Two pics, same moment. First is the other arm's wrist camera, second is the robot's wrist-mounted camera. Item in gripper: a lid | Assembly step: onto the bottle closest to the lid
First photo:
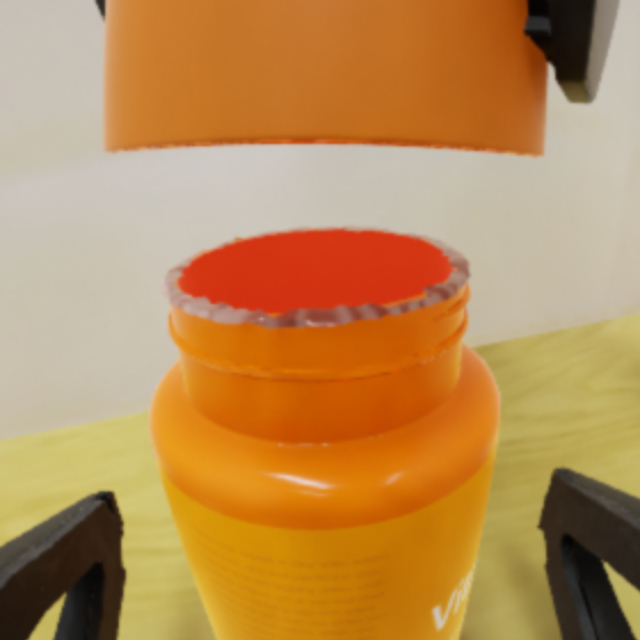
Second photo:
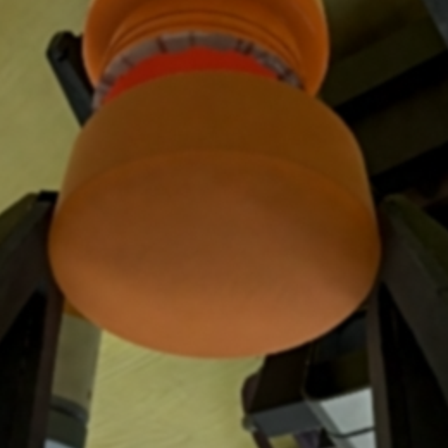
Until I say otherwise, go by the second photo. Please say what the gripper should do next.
Swing the lid's rear end 5° to the far side, pivoting on its leading end. Move the lid 3.1 mm left and 1.6 mm to the near side. Then slide it straight on.
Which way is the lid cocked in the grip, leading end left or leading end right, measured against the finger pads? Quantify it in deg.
0°
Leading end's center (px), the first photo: [324, 143]
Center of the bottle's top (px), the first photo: [317, 258]
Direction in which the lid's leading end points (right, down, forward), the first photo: [-0.02, 0.91, 0.41]
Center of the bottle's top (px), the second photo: [201, 122]
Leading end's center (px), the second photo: [215, 192]
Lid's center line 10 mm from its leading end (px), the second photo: [214, 236]
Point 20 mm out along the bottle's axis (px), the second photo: [195, 207]
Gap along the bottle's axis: 15.3 mm
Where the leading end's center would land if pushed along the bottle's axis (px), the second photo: [218, 129]
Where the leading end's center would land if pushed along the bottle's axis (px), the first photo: [329, 265]
